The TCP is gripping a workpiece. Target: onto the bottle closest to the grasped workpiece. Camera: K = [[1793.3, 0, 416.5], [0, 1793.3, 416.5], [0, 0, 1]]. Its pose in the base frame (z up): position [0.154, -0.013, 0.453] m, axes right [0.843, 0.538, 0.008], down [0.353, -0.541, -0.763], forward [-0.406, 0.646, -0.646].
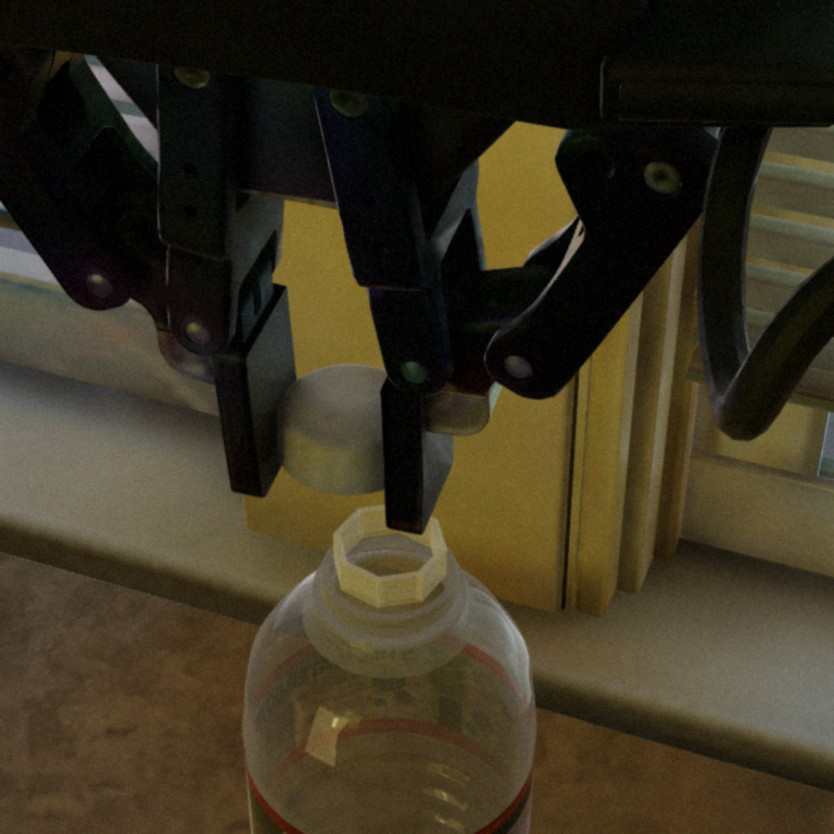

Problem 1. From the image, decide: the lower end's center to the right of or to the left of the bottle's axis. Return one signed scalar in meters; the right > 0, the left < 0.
-0.0075

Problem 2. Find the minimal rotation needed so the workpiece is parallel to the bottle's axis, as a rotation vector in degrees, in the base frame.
[0, 0, 0]

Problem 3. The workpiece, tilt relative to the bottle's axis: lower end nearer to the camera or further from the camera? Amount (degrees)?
nearer, 0.3°

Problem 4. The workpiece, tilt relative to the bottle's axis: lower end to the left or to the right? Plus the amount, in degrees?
left, 0.2°

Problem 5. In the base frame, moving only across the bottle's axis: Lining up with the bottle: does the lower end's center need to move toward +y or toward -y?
-y

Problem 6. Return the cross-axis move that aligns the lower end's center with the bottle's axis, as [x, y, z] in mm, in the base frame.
[9.8, -1.1, 0.0]

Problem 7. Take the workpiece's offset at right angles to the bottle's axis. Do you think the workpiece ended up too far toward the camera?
No
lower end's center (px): (350, 447)
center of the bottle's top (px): (389, 541)
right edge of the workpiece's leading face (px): (422, 447)
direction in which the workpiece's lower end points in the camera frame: [-0.01, 0.77, 0.64]
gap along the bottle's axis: 0.0192 m
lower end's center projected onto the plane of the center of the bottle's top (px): (351, 519)
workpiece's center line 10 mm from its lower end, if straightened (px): (349, 408)
